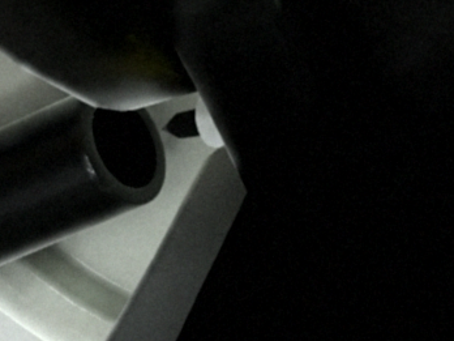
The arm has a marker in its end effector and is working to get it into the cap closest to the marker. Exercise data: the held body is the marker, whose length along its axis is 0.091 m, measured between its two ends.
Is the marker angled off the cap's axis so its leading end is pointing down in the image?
No
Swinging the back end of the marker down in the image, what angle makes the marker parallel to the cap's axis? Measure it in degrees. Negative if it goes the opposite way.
-11.3
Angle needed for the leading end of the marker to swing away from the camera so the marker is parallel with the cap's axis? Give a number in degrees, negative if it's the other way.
3.9
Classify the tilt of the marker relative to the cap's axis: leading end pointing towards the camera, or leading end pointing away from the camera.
Towards
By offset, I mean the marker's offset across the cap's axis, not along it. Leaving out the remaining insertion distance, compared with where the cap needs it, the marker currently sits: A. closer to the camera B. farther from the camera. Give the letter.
A
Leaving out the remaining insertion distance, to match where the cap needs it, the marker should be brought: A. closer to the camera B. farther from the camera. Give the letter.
B
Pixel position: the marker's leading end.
(161, 129)
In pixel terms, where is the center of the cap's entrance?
(125, 142)
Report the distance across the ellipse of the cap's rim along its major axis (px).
95 px
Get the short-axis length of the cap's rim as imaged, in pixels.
56 px
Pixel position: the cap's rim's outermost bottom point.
(144, 186)
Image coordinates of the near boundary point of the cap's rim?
(98, 154)
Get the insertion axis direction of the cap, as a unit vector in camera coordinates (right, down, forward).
[-0.88, 0.37, 0.31]
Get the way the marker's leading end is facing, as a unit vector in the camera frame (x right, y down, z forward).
[-0.95, 0.19, 0.24]
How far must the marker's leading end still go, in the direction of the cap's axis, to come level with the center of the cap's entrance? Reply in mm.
4.6 mm
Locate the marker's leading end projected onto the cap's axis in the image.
(173, 122)
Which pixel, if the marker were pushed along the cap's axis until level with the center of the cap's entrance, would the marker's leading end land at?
(112, 150)
